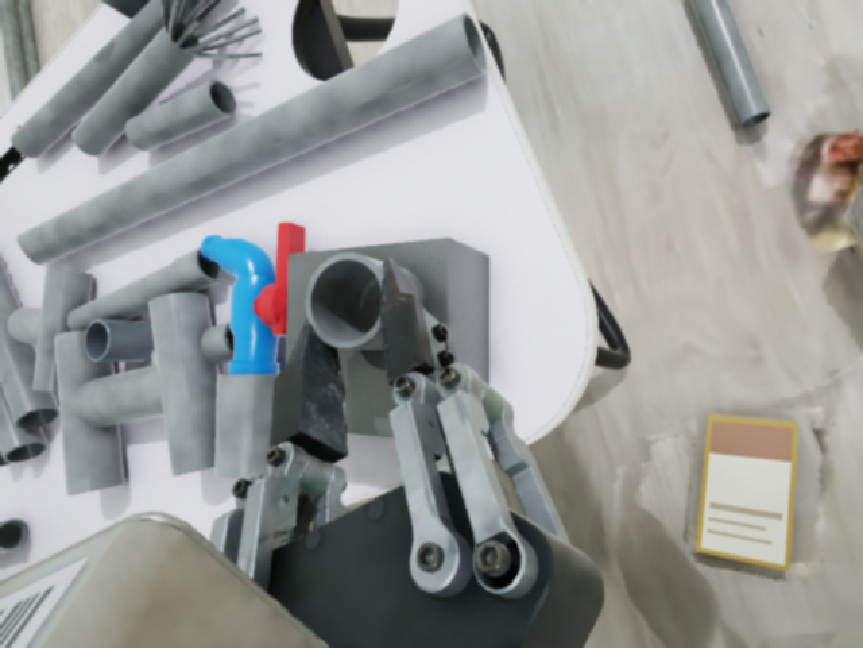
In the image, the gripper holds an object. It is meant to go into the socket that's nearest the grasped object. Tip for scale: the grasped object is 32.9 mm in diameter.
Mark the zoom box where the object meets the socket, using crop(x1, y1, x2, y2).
crop(300, 180, 520, 400)
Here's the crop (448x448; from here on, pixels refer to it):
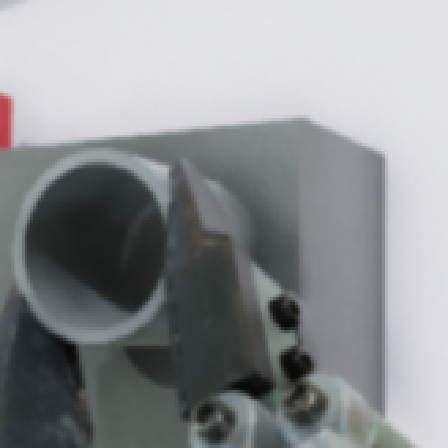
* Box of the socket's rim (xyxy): [114, 221, 257, 390]
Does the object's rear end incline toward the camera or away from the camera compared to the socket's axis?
Toward
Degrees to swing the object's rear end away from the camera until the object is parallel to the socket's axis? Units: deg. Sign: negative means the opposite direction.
+5
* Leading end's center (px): [183, 261]
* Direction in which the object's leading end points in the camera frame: [0.39, 0.05, 0.92]
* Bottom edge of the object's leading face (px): [173, 345]
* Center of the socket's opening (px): [183, 305]
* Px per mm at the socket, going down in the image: 5.0
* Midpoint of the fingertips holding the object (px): [113, 214]
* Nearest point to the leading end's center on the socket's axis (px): [174, 304]
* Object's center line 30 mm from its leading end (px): [102, 248]
